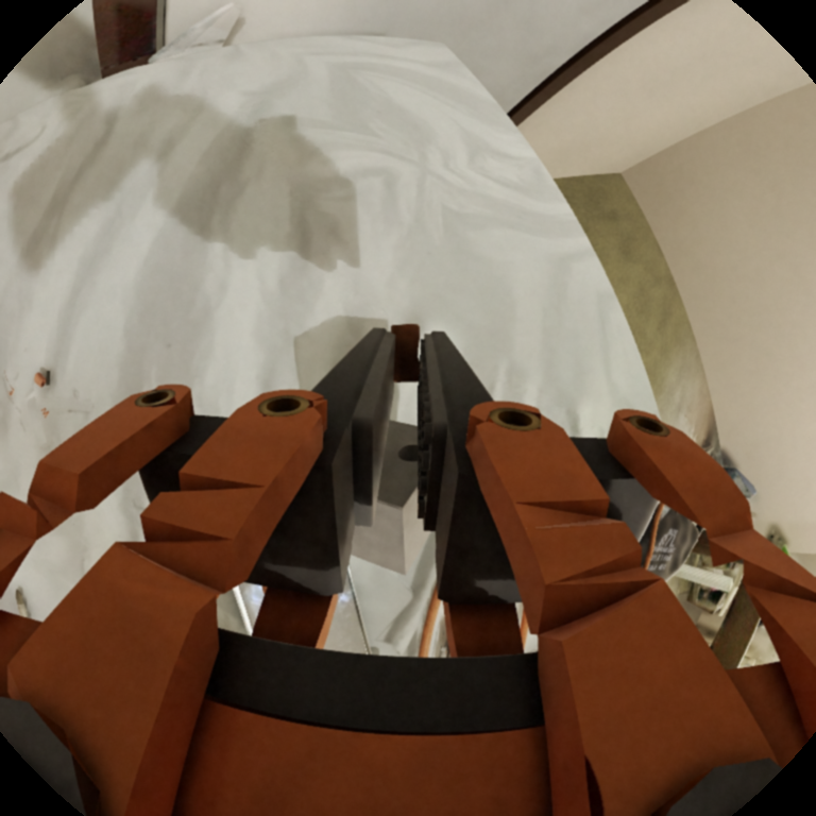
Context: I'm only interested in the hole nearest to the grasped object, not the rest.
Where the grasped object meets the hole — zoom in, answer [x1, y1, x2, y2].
[260, 260, 560, 560]
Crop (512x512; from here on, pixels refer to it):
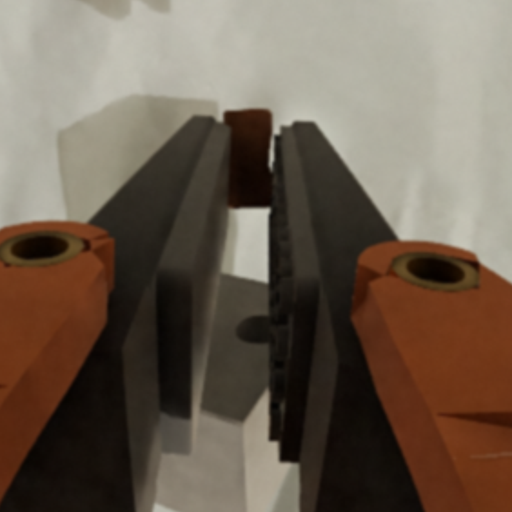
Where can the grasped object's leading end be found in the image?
(251, 208)
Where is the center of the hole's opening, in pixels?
(261, 329)
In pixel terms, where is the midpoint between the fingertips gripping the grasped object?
(250, 180)
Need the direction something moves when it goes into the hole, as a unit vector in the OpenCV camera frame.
[0.02, 0.89, 0.46]
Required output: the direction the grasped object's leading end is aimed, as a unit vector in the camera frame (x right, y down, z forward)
[0.03, 0.98, 0.21]
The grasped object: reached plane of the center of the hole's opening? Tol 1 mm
no
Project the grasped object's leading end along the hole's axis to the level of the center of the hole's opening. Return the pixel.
(254, 354)
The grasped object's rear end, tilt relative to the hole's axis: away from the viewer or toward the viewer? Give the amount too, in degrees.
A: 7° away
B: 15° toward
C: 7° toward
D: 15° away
D
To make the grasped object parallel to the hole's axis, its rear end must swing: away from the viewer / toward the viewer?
toward
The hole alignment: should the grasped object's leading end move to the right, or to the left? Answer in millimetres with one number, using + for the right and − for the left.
1.6
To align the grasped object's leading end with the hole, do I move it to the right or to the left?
right
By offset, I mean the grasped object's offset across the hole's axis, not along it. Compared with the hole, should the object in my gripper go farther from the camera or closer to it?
It should go farther from the camera.
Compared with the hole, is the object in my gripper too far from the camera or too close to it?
It's too close to the camera.
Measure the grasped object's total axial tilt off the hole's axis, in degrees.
15
